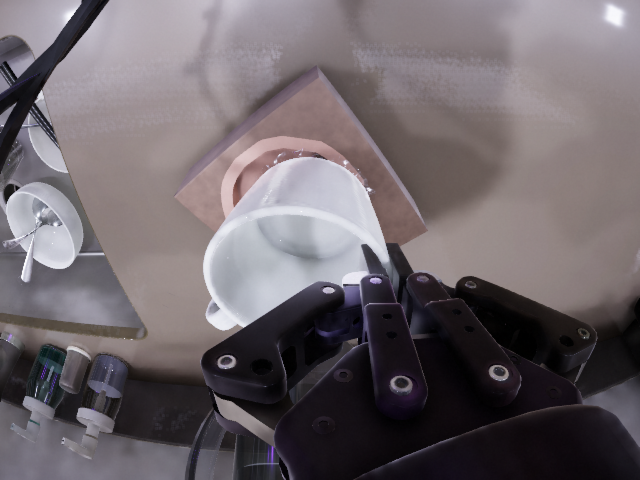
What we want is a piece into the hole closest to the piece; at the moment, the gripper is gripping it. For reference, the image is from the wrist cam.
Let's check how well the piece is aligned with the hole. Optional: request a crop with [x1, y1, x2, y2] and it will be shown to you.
[190, 50, 480, 340]
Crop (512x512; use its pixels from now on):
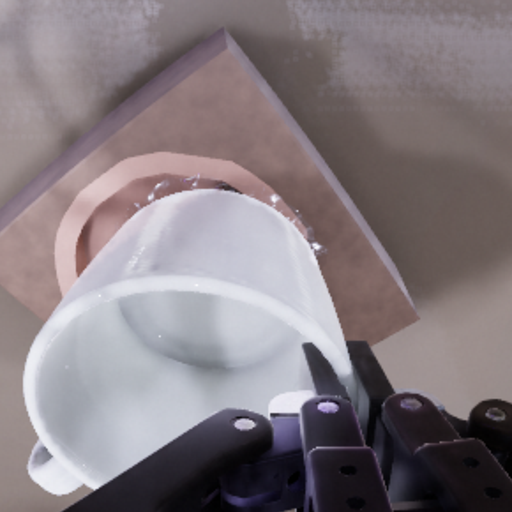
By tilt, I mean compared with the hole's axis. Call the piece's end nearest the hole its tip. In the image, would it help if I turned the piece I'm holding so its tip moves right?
No
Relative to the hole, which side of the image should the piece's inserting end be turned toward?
Left
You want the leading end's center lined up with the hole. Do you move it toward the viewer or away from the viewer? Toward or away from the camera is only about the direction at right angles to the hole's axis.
Away
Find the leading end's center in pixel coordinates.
(214, 280)
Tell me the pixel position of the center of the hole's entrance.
(180, 272)
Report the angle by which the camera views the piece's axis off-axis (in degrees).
33°
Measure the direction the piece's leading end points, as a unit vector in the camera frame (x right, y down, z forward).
[0.07, -0.61, 0.79]
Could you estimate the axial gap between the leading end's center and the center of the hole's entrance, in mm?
13.8 mm
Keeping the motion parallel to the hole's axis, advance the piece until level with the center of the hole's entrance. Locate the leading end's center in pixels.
(213, 259)
